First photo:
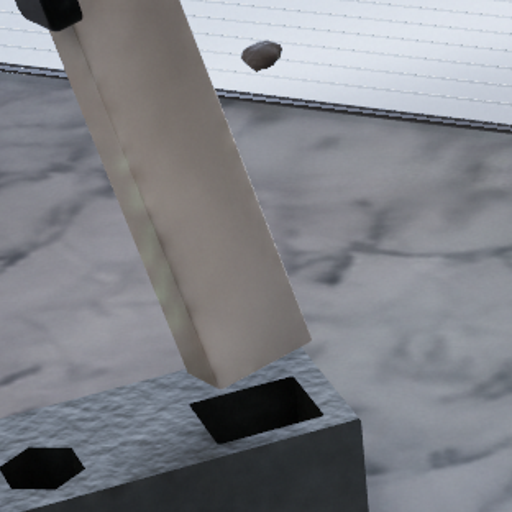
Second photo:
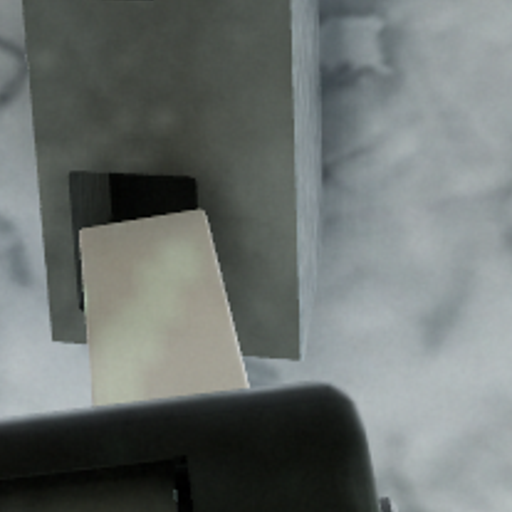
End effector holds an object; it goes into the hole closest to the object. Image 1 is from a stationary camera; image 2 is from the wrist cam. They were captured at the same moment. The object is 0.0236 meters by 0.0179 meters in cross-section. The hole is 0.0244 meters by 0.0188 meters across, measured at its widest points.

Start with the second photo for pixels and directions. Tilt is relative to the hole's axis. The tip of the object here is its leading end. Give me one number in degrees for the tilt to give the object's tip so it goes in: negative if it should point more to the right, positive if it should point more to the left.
-9°
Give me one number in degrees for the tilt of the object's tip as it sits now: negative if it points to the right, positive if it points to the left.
+9°
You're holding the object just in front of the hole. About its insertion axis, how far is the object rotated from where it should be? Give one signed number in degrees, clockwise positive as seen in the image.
-7°
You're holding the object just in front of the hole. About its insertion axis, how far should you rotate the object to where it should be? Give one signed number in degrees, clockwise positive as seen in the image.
+7°
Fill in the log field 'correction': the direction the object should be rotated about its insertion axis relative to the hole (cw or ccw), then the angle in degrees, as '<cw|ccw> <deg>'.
cw 7
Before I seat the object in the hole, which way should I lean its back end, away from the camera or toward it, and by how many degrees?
Away from the camera, by 15 degrees.
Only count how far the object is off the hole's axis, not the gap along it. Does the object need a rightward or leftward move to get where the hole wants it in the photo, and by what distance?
Leftward, 4.6 mm
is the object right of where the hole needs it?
yes
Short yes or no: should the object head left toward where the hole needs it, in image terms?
Yes
